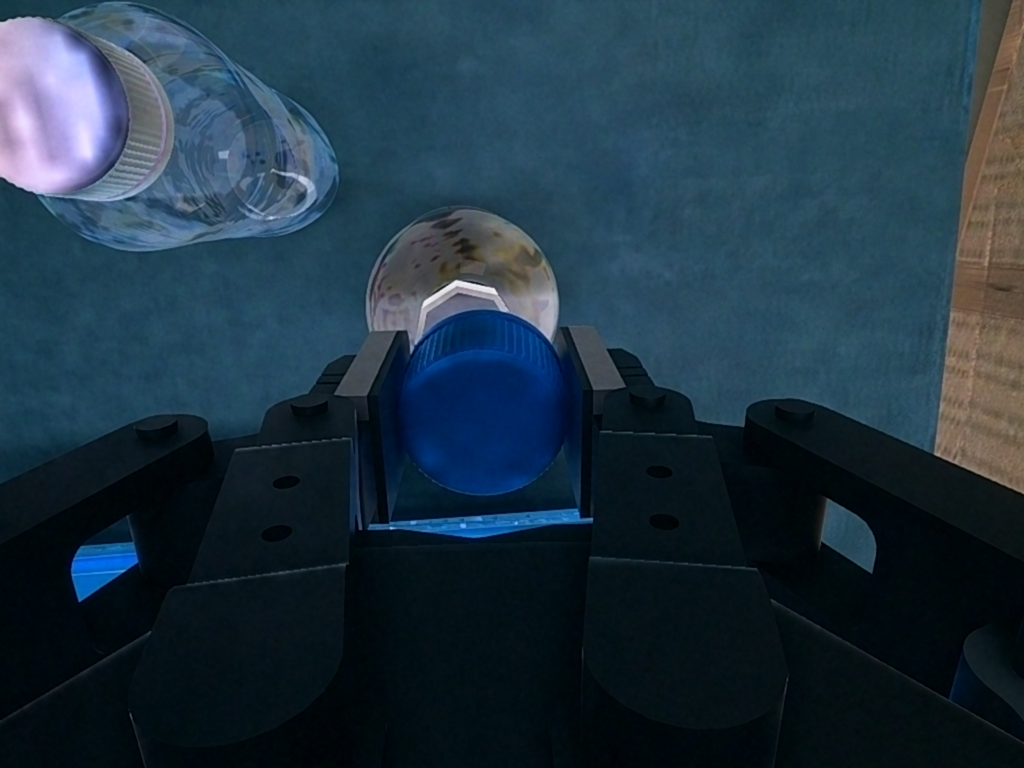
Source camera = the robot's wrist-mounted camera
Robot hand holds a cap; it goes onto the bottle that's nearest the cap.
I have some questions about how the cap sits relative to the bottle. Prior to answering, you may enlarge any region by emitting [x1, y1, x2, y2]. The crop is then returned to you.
[380, 260, 650, 530]
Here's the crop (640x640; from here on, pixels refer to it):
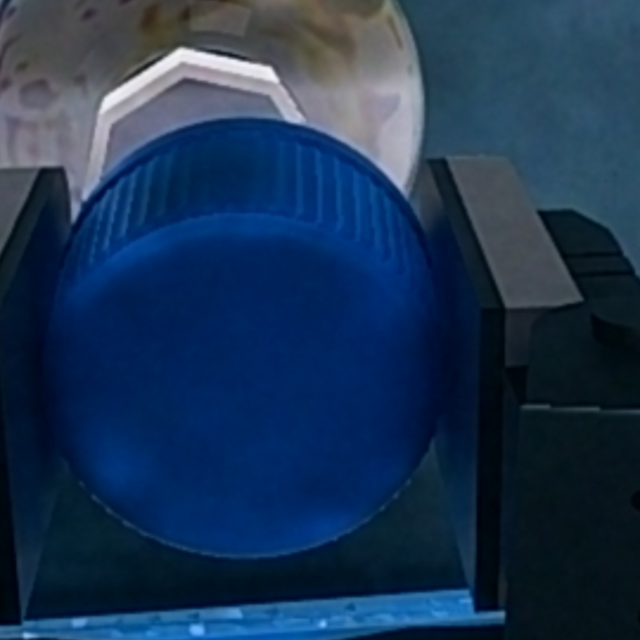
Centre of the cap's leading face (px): (247, 291)
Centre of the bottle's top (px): (206, 188)
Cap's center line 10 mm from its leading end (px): (245, 347)
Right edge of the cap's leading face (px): (433, 292)
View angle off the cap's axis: 25°
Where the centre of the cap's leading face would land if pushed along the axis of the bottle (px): (235, 222)
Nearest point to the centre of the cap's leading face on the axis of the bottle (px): (212, 250)
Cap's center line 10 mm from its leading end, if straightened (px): (253, 321)
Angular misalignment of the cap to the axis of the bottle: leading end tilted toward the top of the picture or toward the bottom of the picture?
Up
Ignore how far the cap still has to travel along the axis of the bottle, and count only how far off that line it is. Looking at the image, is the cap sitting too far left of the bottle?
No
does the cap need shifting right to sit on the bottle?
no
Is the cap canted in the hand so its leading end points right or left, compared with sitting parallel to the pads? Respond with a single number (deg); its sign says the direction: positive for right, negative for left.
1
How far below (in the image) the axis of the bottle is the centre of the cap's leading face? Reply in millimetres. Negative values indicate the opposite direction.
3.5
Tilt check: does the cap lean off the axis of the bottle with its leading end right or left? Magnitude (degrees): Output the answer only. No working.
3° right
